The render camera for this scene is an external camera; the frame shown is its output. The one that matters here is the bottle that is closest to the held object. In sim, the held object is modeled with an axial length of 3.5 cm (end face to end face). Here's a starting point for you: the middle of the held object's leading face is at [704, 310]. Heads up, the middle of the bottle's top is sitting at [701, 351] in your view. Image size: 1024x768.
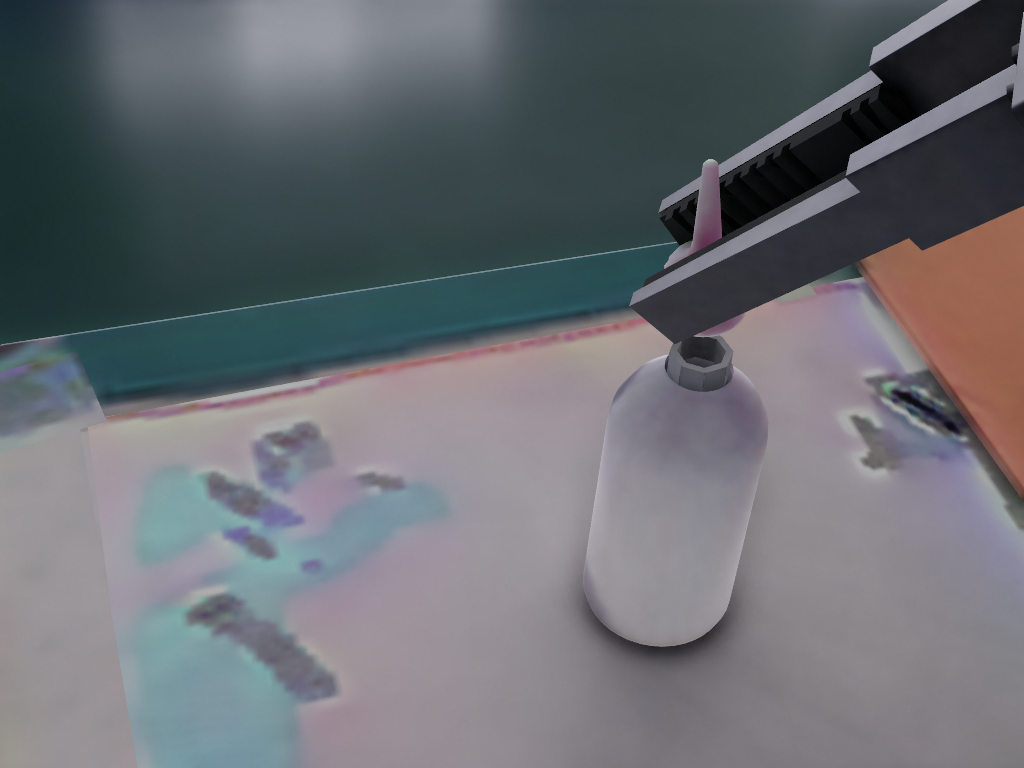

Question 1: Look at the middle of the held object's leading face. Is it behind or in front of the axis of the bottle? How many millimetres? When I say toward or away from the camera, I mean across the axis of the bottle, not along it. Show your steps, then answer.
Lower end at [704, 310], bottle at [701, 351]
Gap along the axis ≈ 10.1 mm
Pushed straight on, it lands at [698, 347]
Its miss has a component of 2.6 px away from the viewer
Scale that way ≈ 3.32 px/mm
Offset = 2.6 / 3.32 = 0.8 mm
Final answer: Behind, 0.8 mm
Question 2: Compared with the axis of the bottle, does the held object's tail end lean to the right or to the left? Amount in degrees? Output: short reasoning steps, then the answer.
Lower end at [704, 310]
30 mm back along its center line: [708, 186]
If it were straight, that would be at [724, 186]
The difference has a component of 15.2 px to the left
At about 5.48 px/mm, that's 15.2 / 5.48 = 2.8 mm
Its tail end leans asin(2.8 / 30) = 5° that way, so its lower end points to the right
Final answer: Left, 5 deg
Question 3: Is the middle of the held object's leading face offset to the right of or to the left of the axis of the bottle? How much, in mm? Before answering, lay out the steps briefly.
Lower end at [704, 310], bottle at [701, 351]
Gap along the axis ≈ 10.1 mm
Pushed straight on, it lands at [698, 347]
Its miss has a component of 4.0 px to the left
Scale that way ≈ 5.02 px/mm
Offset = 4.0 / 5.02 = 0.8 mm
Final answer: Left, 0.8 mm
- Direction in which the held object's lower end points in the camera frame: [0.06, 0.73, 0.68]
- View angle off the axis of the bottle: 48 deg
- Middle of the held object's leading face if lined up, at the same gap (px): [707, 313]
